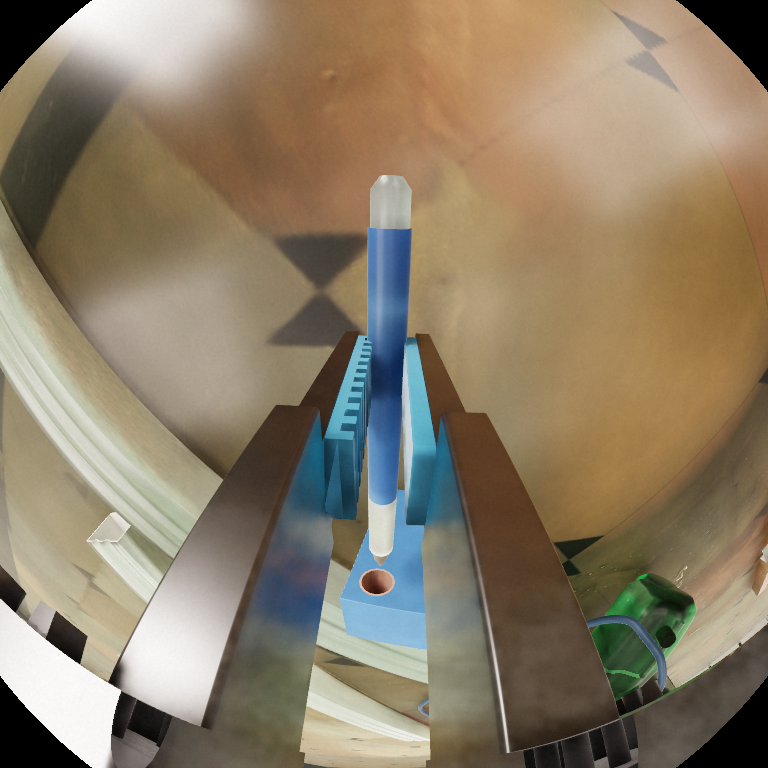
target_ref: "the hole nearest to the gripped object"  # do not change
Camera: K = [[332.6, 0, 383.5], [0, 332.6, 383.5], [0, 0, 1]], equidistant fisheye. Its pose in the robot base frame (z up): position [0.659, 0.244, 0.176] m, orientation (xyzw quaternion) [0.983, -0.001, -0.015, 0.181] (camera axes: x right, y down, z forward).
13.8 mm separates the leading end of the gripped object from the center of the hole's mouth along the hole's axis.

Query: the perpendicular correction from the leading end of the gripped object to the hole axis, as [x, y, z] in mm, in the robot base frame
[-1.9, 0.0, 0.2]
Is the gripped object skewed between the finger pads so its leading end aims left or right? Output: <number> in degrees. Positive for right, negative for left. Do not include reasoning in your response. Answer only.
0
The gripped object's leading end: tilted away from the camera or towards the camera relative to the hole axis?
away
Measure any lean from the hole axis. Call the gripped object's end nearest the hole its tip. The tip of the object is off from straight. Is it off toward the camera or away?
away
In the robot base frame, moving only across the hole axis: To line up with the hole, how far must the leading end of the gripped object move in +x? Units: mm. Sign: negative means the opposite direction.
-2
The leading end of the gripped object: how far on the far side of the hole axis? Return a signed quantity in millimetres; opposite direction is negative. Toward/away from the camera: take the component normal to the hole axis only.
0
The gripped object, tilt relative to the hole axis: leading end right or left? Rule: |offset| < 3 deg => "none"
none
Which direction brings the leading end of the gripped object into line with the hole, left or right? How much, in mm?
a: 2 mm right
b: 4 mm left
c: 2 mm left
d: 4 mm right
c
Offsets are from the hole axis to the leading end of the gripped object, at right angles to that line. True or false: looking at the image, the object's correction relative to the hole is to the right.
False
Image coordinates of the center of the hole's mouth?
[377, 581]
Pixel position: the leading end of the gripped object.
[380, 565]
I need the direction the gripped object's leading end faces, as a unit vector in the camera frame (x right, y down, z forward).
[-0.02, 0.87, 0.50]
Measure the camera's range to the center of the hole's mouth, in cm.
17.2 cm
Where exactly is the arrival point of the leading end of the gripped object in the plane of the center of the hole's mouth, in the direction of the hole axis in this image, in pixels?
[380, 581]
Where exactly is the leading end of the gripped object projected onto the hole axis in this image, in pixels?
[376, 565]
